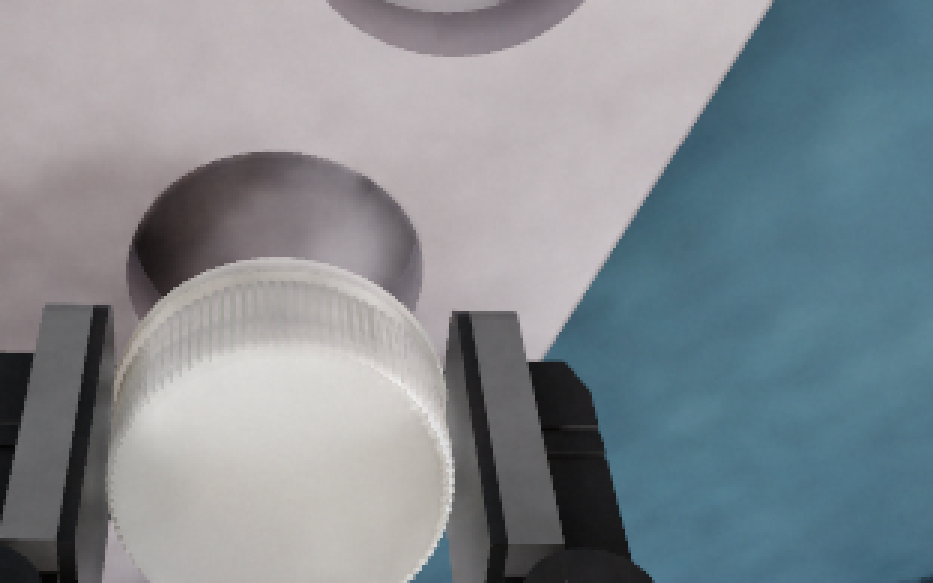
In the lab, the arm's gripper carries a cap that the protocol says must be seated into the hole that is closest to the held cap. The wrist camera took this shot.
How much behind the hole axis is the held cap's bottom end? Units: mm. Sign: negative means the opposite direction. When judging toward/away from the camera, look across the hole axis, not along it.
-5.7

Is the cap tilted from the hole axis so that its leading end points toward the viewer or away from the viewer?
Away

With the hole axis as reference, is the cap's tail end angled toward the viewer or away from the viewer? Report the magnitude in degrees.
11° toward
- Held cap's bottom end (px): (278, 408)
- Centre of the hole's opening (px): (275, 277)
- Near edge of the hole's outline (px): (274, 151)
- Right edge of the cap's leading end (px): (446, 406)
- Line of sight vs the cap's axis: 30°
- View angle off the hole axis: 37°
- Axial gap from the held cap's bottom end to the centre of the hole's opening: 31.9 mm
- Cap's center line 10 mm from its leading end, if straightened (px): (279, 470)
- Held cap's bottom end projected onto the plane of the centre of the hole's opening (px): (277, 240)
